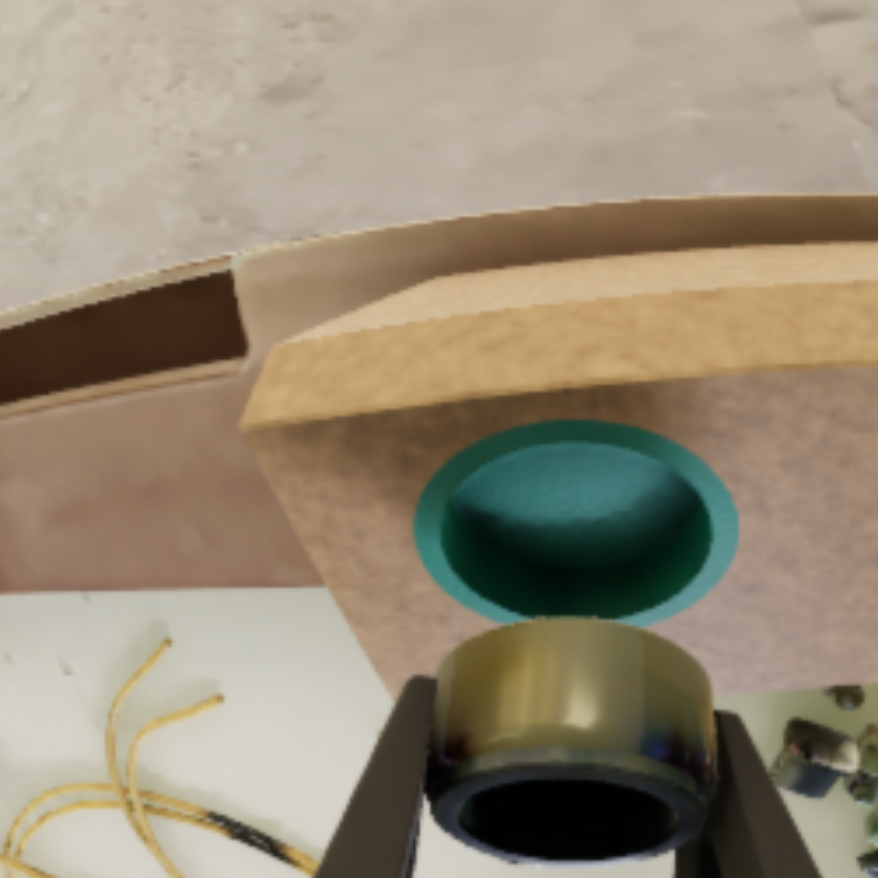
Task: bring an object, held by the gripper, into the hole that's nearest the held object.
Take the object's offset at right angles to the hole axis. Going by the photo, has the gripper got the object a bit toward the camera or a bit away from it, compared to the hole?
A bit away from the camera, 6 mm.

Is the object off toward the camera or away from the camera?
away from the camera

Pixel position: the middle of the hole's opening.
[576, 543]

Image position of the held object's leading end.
[572, 693]

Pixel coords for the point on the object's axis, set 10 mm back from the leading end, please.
[569, 764]

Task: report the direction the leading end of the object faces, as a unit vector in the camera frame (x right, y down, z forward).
[0.04, -0.80, 0.59]

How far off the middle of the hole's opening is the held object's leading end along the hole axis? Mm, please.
20 mm

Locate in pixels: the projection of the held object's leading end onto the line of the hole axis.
[574, 670]

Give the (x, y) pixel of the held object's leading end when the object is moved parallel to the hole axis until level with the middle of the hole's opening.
[573, 568]

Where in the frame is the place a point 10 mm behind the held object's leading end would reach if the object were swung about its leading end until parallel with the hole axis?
[571, 764]
